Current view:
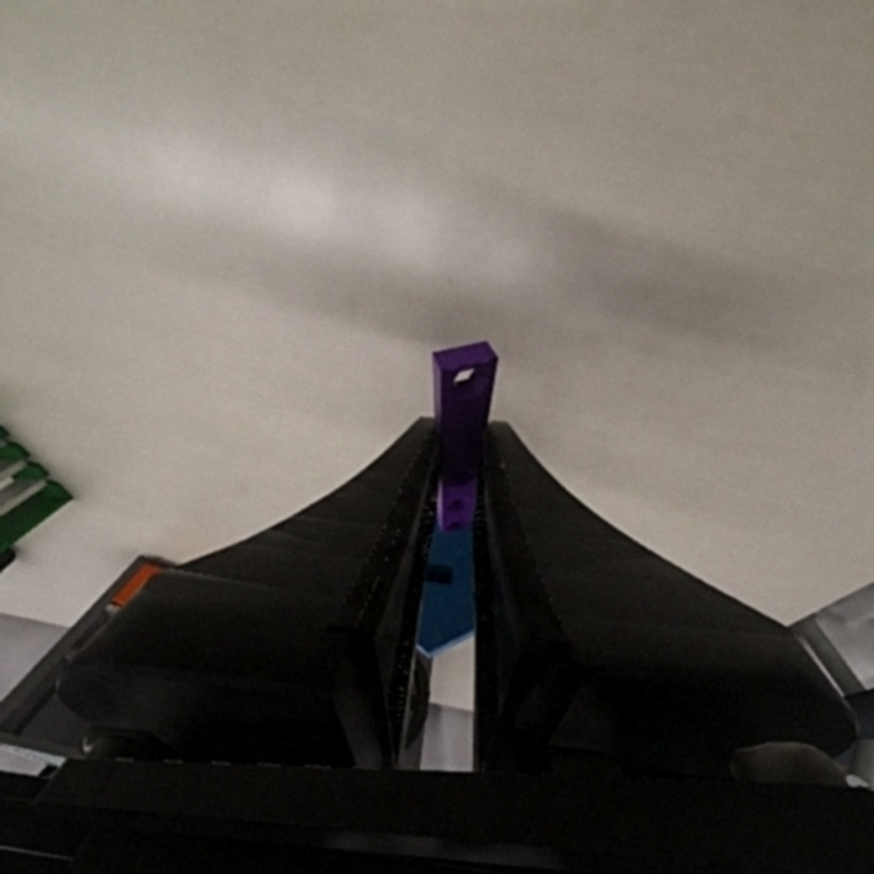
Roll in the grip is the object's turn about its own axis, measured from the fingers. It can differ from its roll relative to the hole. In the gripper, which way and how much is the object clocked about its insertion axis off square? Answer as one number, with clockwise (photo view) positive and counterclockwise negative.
-22°
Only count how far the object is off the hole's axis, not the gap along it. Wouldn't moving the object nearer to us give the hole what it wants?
Yes
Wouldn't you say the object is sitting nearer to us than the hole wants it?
No
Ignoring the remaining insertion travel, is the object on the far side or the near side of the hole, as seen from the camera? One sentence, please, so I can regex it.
It is on the far side.
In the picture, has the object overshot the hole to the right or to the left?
It has overshot to the right.
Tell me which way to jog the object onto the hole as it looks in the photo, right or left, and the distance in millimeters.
Left, 9 millimeters
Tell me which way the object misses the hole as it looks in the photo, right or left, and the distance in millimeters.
Right, 9 millimeters
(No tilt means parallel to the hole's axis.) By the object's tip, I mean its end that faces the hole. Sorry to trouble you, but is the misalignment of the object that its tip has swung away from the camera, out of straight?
Yes
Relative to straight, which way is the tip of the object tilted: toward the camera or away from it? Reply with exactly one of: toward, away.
away
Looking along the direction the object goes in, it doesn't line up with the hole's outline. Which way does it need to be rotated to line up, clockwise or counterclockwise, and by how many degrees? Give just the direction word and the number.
clockwise 24
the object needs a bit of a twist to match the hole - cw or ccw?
cw
